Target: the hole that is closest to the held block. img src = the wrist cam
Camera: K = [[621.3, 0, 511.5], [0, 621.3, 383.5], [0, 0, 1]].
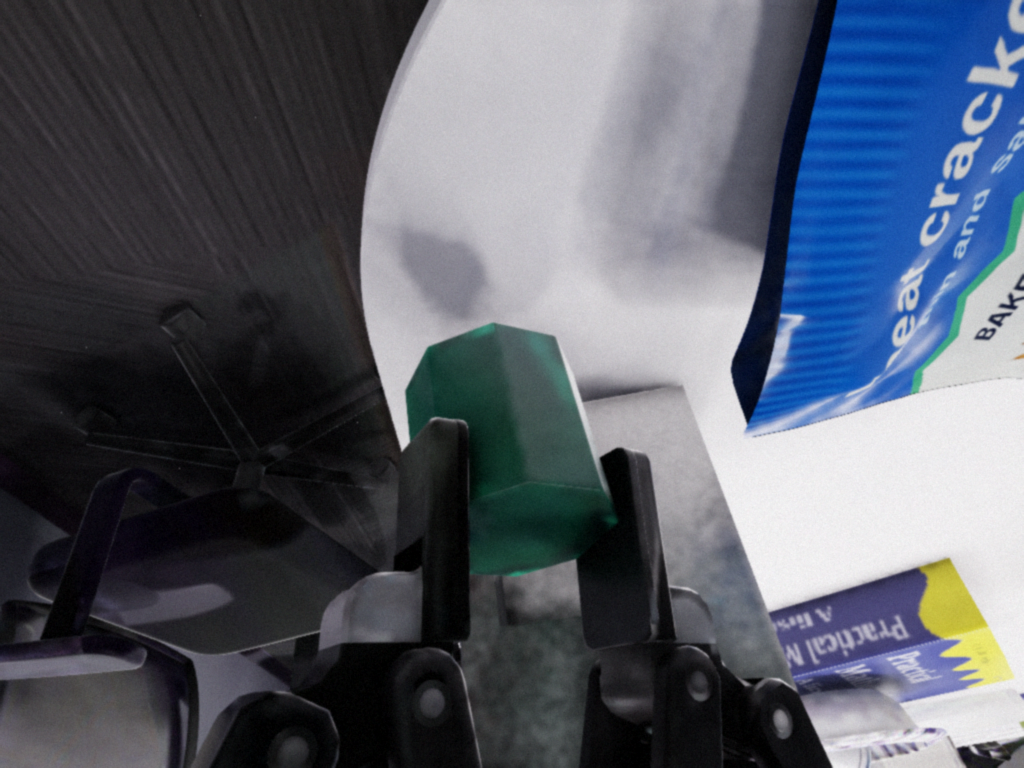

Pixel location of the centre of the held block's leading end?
(531, 488)
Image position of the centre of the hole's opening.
(560, 539)
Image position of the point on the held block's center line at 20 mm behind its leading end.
(503, 449)
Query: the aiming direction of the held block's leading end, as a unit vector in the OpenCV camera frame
[0.33, 0.55, 0.77]
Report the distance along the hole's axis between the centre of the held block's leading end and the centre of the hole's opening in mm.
35.1 mm
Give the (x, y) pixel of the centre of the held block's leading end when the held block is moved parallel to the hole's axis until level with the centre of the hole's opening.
(544, 547)
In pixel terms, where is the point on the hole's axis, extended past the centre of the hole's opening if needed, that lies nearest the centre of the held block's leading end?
(550, 479)
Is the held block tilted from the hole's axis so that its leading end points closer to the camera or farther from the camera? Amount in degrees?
0°
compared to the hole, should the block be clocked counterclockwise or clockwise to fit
clockwise
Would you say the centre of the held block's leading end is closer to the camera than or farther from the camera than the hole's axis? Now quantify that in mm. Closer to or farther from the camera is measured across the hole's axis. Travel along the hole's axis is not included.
1.4 mm closer
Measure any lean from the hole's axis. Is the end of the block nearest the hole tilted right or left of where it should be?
right
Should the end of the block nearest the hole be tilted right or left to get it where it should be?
left
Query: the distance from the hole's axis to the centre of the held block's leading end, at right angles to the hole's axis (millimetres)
5.2
